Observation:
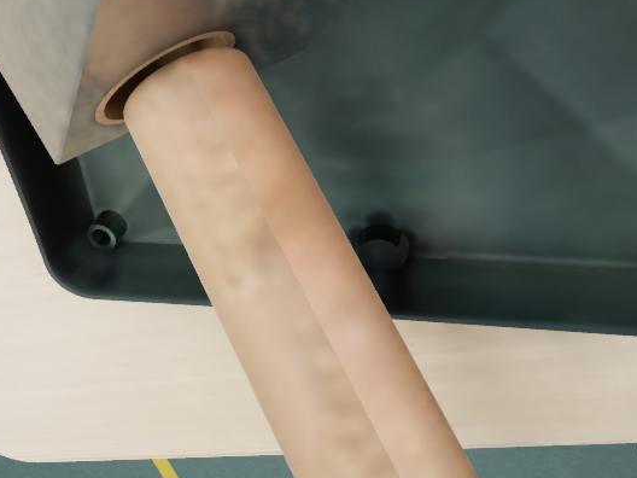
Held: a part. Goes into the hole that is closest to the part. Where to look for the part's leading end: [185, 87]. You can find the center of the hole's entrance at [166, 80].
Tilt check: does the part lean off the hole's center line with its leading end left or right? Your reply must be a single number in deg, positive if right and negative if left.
5

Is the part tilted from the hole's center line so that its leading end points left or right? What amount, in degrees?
Right, 5 degrees

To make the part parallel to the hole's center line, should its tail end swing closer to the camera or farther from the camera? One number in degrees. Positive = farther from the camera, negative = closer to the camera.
9
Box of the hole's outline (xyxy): [103, 37, 227, 119]
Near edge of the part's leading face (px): [170, 59]
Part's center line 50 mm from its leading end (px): [298, 307]
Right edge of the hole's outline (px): [227, 42]
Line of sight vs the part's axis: 66 degrees
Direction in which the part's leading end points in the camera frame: [-0.45, -0.86, 0.25]
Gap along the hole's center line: 3.3 mm
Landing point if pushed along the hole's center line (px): [177, 74]
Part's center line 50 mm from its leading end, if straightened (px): [317, 296]
